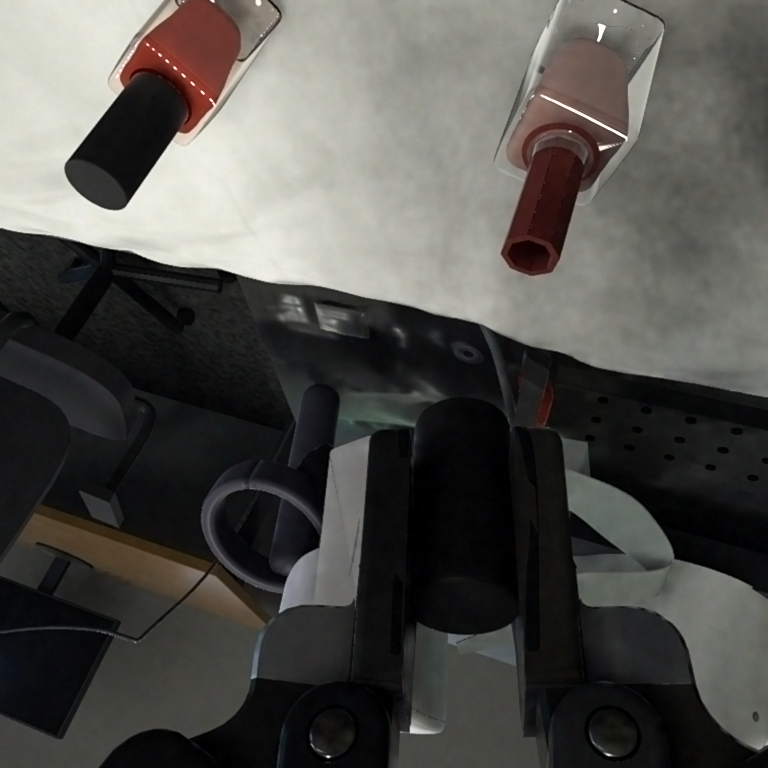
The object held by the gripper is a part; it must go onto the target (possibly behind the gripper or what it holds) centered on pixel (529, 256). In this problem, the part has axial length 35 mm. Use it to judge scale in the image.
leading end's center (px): (462, 429)
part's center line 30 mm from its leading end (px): (462, 579)
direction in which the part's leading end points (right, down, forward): [0.08, -0.69, 0.72]
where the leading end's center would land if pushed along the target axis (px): (522, 238)
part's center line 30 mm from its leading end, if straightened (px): (411, 591)
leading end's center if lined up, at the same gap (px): (472, 444)
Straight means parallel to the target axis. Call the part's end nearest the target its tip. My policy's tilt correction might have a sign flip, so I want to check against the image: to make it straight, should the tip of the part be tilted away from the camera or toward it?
The tip should be tilted toward the camera.
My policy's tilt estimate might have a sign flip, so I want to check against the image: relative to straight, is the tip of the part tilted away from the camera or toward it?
The tip is tilted away from the camera.
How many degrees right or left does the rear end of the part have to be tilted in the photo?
13° left.
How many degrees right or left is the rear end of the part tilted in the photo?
13° right.
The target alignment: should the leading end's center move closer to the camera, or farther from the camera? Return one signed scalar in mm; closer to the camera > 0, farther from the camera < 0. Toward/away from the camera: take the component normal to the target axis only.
-4.7
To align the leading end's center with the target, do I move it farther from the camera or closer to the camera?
farther
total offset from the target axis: 5.3 mm
